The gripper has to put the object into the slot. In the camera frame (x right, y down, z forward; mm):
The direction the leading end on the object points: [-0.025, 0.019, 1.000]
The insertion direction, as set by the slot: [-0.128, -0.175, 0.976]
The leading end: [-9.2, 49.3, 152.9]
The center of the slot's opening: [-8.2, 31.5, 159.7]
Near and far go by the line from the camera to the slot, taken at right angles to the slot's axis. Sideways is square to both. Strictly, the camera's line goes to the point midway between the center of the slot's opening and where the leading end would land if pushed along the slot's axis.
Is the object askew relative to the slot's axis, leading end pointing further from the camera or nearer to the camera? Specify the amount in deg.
Further, 12.0 deg

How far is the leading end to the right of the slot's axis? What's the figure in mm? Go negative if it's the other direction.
-4.6

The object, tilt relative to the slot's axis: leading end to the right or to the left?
Right

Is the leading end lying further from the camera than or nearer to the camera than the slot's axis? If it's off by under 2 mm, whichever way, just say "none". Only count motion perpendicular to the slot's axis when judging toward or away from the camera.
Further
